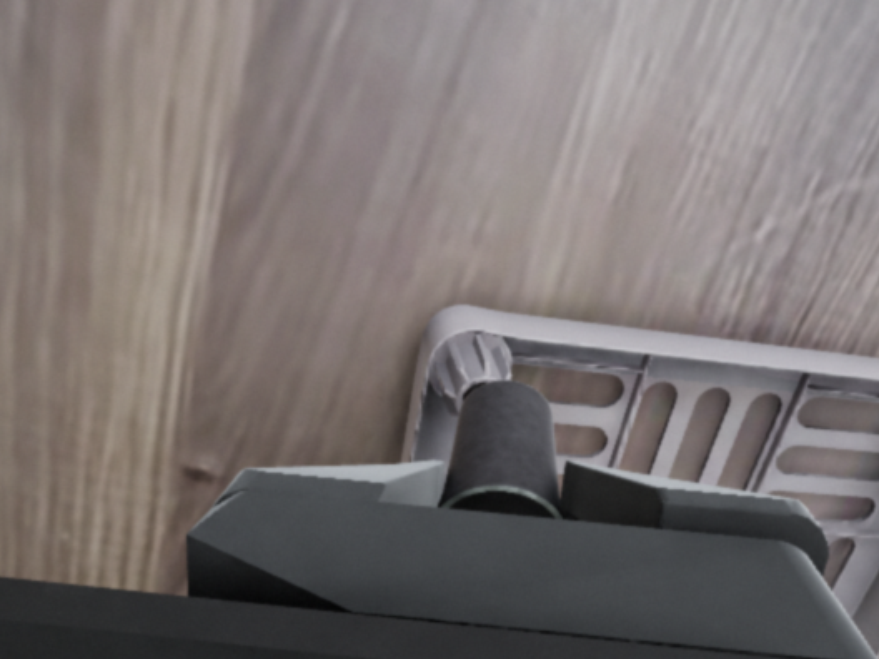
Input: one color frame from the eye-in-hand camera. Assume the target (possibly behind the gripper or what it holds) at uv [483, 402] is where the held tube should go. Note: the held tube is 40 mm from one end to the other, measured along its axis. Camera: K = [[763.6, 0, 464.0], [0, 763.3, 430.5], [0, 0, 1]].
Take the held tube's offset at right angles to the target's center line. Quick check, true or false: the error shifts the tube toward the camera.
True
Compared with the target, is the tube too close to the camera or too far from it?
Too close
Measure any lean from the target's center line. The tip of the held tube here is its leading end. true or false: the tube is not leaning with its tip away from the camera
true
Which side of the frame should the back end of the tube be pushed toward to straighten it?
Right
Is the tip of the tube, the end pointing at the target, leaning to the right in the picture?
Yes
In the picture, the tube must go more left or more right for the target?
More left
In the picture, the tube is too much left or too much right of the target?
Too much right
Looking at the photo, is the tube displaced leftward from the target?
No
